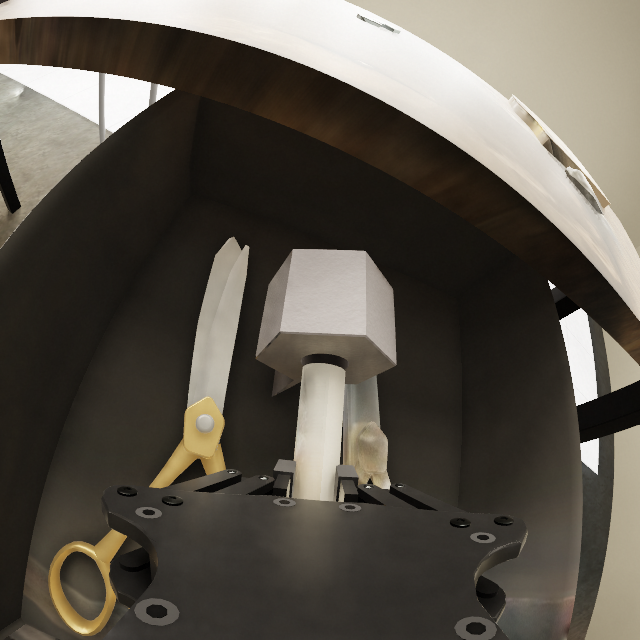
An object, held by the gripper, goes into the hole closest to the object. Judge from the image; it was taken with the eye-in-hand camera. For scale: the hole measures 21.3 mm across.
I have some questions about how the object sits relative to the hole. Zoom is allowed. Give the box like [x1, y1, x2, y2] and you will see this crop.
[200, 290, 430, 520]
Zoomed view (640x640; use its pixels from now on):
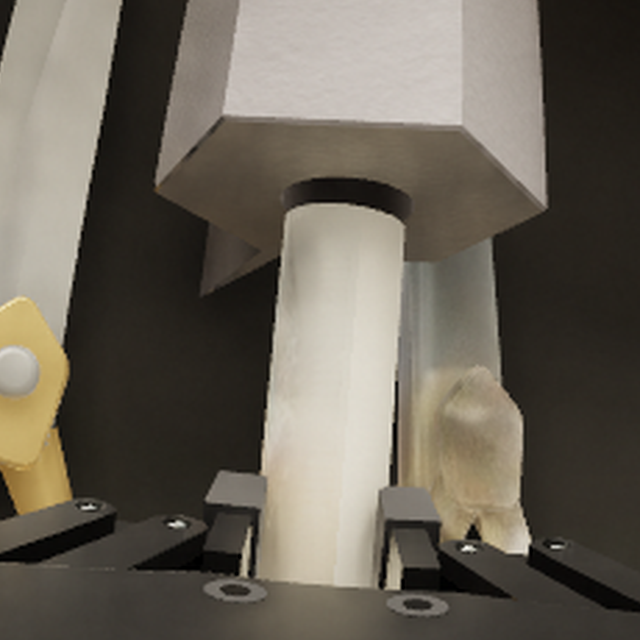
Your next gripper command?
Swing the object's rear end 4° toward the viewer, pivoting on its leading end. Move the object 2.5 mm away from the viewer. Then guide it straight in.
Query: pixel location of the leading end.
[345, 222]
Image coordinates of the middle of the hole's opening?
[347, 204]
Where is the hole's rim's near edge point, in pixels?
[349, 176]
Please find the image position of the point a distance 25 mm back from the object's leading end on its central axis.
[331, 384]
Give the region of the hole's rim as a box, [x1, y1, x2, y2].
[280, 176, 415, 228]
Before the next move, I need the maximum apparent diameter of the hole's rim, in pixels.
135 px
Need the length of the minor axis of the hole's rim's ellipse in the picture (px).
50 px
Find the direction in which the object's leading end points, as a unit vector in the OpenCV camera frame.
[0.08, -0.90, 0.44]
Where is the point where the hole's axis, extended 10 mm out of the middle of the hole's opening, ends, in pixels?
[343, 264]
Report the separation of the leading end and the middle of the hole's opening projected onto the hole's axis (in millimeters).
4.0 mm
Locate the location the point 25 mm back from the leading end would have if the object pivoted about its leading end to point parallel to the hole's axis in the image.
[333, 382]
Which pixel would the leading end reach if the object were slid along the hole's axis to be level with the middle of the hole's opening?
[347, 197]
